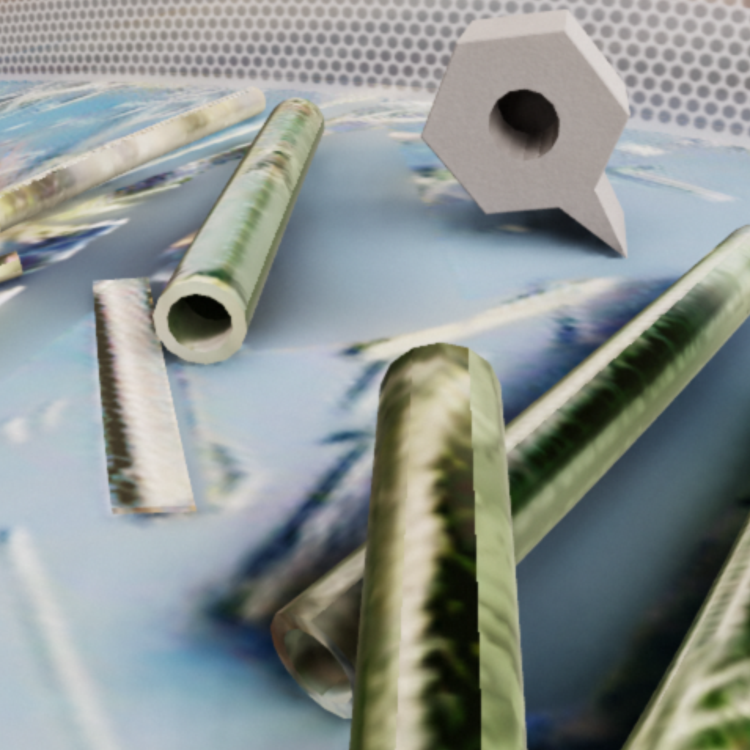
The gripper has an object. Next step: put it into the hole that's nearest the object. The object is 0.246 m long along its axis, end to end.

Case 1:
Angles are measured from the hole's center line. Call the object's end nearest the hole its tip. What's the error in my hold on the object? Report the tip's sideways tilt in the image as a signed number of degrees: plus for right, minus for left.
-10°
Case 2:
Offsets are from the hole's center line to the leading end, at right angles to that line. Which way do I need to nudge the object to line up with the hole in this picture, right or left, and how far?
Right, 3.4 mm
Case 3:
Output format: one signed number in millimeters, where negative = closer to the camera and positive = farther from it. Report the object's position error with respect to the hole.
5.9
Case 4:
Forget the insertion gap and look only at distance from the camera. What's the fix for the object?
Move it toward the camera.
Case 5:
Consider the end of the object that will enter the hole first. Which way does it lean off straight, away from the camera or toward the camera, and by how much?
Toward the camera, 3°
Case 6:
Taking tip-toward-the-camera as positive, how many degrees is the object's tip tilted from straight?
3 degrees
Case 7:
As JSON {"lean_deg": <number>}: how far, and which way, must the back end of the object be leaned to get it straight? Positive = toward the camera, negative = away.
{"lean_deg": 3}
